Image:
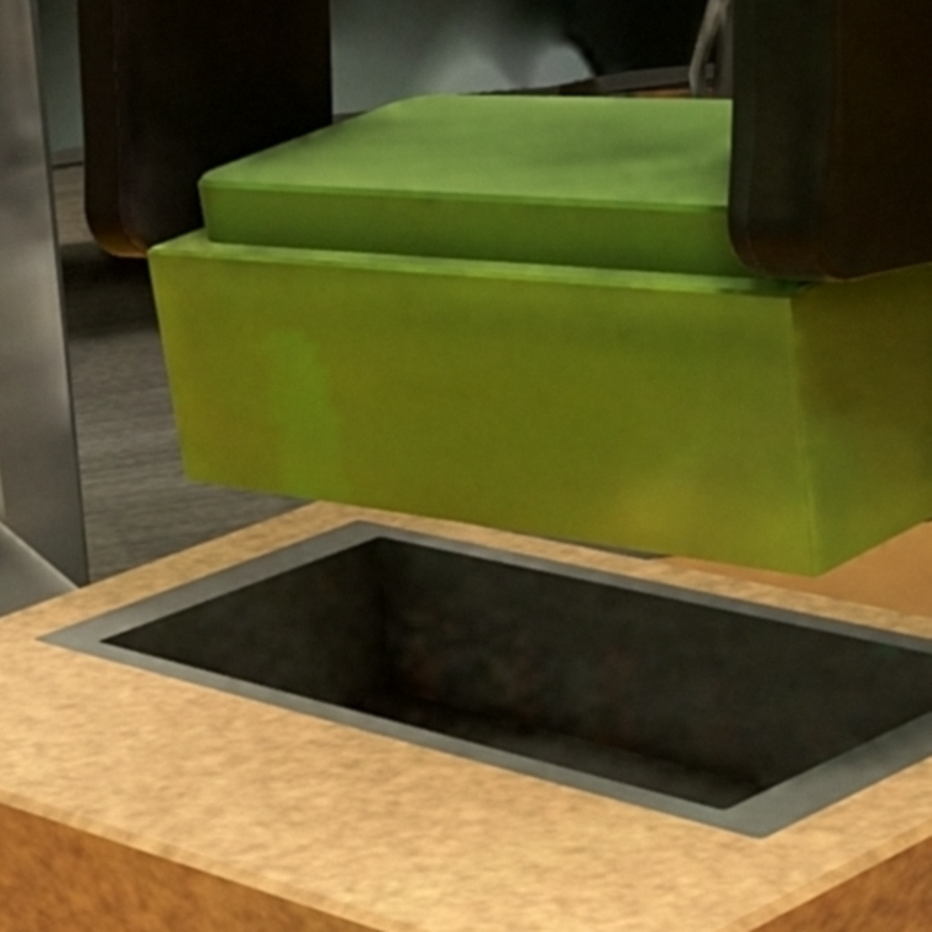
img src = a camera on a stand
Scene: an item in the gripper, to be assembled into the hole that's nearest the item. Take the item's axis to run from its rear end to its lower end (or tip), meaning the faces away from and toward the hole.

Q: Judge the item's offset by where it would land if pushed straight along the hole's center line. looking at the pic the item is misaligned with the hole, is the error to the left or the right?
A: to the right

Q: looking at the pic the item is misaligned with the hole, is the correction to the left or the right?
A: to the left

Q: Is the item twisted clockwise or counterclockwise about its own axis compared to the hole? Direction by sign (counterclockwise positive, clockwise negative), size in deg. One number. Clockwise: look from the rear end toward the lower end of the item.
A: -1

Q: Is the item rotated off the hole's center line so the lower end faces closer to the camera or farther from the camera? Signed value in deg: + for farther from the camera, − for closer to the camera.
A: 1

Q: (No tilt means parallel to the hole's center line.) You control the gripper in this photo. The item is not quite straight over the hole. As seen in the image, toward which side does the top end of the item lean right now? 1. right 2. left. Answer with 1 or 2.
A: 2

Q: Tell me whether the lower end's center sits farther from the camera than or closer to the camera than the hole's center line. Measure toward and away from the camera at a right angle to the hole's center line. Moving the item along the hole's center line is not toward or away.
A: Closer

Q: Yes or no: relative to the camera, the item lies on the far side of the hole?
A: No

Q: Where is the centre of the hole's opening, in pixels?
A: [529, 655]

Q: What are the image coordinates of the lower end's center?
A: [612, 458]

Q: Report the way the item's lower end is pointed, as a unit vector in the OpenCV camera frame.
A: [0.19, 0.90, 0.39]

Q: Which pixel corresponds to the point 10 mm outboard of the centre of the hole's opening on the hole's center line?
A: [523, 534]

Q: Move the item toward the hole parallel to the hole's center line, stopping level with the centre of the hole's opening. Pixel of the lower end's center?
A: [620, 657]
